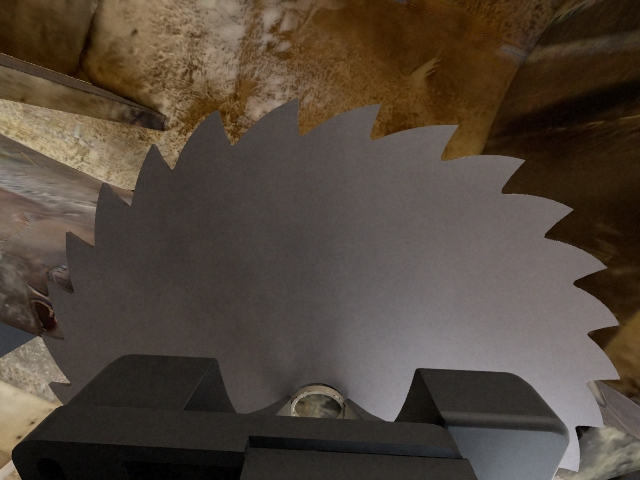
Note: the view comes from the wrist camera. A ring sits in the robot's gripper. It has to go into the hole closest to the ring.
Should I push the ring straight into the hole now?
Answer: No. Swing the ring's tail end 4 deg towards the camera, pivoting on its leading end. Shift the ring 2 mm away from the camera. Then guide it straight in.
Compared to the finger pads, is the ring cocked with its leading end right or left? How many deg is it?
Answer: Can't tell exactly from this view: probably between 20 deg left and 17 deg right. I'd look again from closer, or from another side.
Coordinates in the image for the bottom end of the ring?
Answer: (318, 406)
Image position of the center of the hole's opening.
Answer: (317, 405)
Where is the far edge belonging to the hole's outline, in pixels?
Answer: (316, 427)
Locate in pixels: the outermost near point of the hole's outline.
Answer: (318, 382)
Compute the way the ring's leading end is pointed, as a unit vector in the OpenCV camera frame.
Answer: [0.04, -0.33, 0.94]
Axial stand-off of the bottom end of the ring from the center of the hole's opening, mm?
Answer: 2 mm
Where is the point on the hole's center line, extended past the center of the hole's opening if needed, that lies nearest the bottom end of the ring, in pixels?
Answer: (317, 409)
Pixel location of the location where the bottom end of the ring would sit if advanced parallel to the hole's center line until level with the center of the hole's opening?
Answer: (318, 403)
